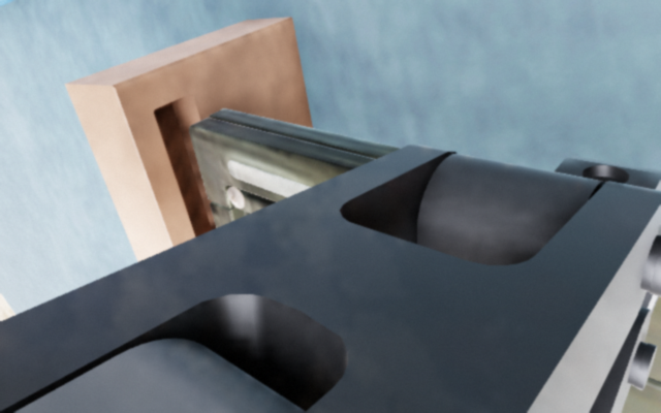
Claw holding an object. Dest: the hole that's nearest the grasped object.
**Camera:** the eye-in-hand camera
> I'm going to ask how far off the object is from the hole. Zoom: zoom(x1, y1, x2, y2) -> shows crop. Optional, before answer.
zoom(60, 80, 380, 400)
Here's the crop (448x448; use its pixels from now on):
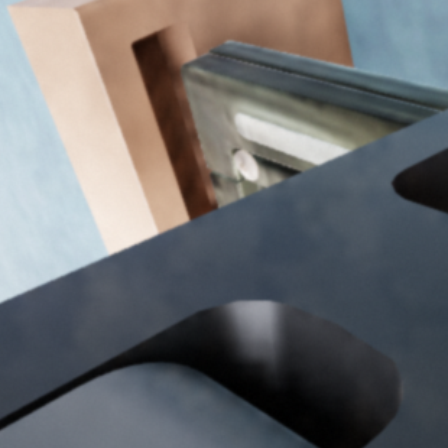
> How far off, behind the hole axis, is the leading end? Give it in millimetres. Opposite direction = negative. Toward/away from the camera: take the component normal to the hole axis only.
+7.8
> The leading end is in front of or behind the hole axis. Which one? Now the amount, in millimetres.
behind, 7.8 mm
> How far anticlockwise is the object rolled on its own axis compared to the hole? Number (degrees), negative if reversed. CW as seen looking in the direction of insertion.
+0.8
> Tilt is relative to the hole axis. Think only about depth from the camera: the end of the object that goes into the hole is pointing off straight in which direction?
Away from the camera
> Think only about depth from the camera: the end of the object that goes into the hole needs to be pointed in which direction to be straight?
Toward the camera
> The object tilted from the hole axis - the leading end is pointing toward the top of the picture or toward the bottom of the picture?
up
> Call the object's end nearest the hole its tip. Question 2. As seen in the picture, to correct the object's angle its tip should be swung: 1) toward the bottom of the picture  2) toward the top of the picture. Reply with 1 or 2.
1
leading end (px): [231, 156]
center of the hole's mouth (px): [194, 142]
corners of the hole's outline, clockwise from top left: [130, 43], [185, 18], [245, 222], [202, 256]
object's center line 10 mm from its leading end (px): [258, 166]
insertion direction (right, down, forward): [-0.83, -0.15, 0.54]
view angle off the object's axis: 41.9°
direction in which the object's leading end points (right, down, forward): [-0.76, -0.26, 0.60]
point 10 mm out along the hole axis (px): [223, 147]
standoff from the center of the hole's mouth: 5.3 mm
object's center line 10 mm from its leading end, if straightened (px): [261, 161]
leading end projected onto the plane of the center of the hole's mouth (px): [216, 153]
